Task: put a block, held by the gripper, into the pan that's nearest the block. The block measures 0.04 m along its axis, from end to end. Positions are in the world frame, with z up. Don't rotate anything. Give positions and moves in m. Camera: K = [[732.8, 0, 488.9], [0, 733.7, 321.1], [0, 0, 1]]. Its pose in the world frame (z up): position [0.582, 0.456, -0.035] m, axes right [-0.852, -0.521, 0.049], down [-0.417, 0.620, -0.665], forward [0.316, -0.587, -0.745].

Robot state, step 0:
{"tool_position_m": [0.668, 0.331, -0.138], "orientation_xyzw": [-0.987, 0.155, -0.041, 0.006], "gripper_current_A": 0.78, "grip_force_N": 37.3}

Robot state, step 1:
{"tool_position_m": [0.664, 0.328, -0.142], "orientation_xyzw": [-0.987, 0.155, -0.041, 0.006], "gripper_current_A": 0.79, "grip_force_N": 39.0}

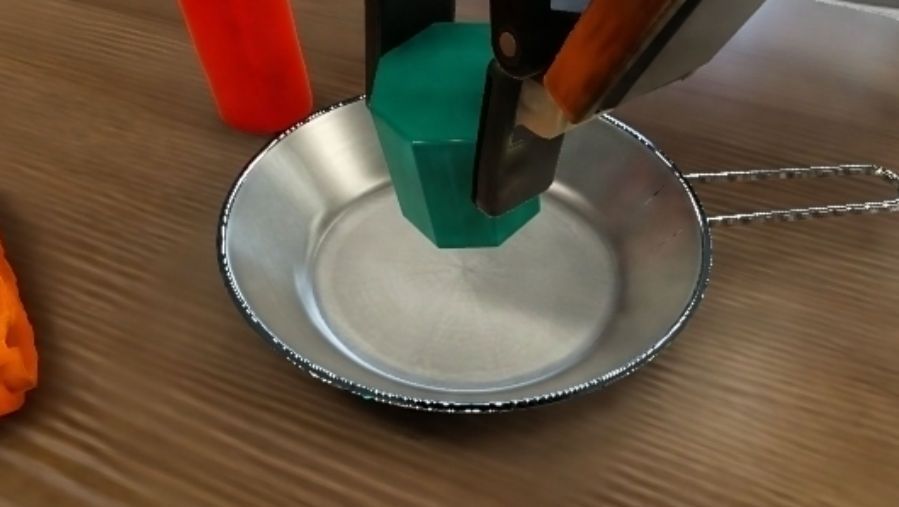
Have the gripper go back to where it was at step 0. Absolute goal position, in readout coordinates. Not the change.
[0.668, 0.331, -0.138]
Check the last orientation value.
[-0.987, 0.155, -0.041, 0.006]
